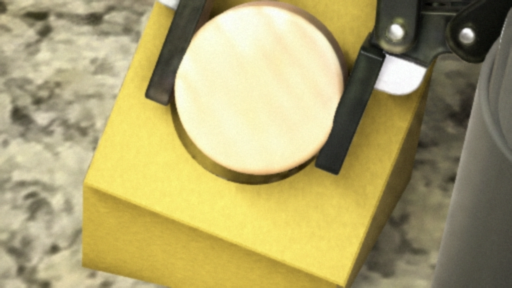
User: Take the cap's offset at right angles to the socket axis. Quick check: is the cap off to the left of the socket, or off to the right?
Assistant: It's off to the right.
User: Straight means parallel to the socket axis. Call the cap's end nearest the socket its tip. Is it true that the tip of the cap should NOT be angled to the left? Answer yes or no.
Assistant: no
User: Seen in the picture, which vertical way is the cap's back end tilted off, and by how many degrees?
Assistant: Down, 4.6°
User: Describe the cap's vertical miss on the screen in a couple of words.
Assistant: Too far up
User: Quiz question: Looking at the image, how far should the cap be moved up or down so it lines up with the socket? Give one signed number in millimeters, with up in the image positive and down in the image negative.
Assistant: -5.2 mm
